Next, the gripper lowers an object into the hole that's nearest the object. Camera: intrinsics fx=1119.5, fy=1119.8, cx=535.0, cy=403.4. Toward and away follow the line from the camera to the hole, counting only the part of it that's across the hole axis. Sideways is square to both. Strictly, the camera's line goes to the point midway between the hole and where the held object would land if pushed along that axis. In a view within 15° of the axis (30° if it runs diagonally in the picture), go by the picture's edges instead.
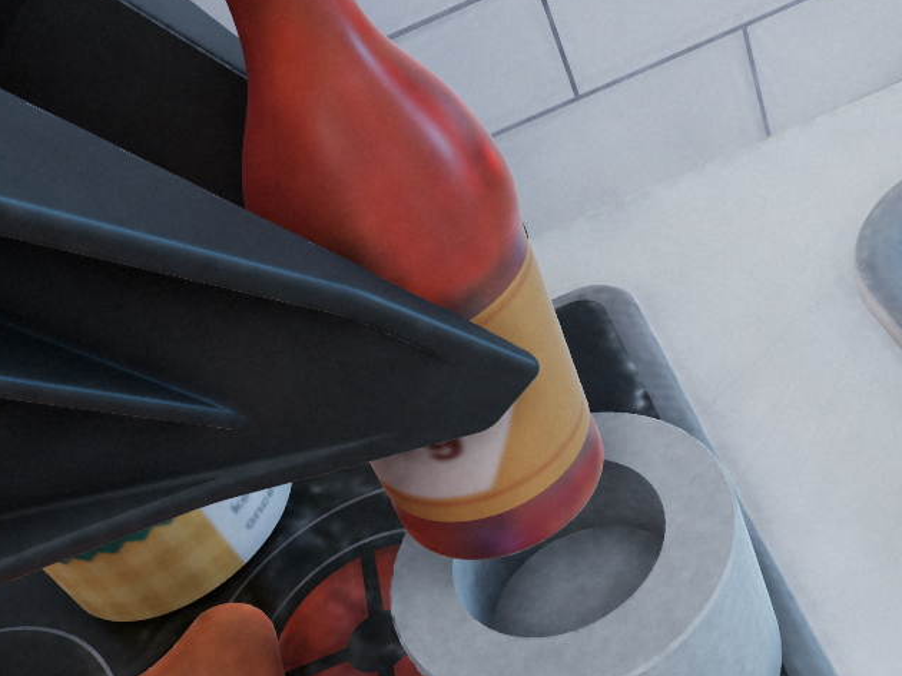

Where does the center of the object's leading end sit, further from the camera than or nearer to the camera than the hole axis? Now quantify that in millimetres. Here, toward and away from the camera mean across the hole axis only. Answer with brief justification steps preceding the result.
Leading end at x=503, y=482, hole at x=556, y=542
Gap along the axis ≈ 13.7 mm
Pushed straight in, it lands at x=531, y=535
Its miss has a component of 17.7 px further from the camera
Scale that way ≈ 4.36 px/mm
Offset = 17.7 / 4.36 = 4.1 mm
So: 4.1 mm further
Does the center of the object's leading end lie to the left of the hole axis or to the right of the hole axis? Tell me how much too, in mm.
3.2 mm left
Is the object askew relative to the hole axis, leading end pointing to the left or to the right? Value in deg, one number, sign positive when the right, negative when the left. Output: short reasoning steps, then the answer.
Leading end at x=503, y=482
50 mm back along its center line: x=390, y=229
If it were straight, that would be at x=373, y=236
The difference has a component of 18.4 px to the right
At about 7.6 px/mm, that's 18.4 / 7.6 = 2.4 mm
Its top leans asin(2.4 / 50) = 3° that way, so its leading end points to the left
So: -3
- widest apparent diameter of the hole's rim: 225 px
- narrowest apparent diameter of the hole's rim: 164 px
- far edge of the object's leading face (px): x=473, y=422
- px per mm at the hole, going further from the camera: 4.4
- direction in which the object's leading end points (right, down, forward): [0.28, 0.71, 0.64]
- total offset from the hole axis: 5.1 mm
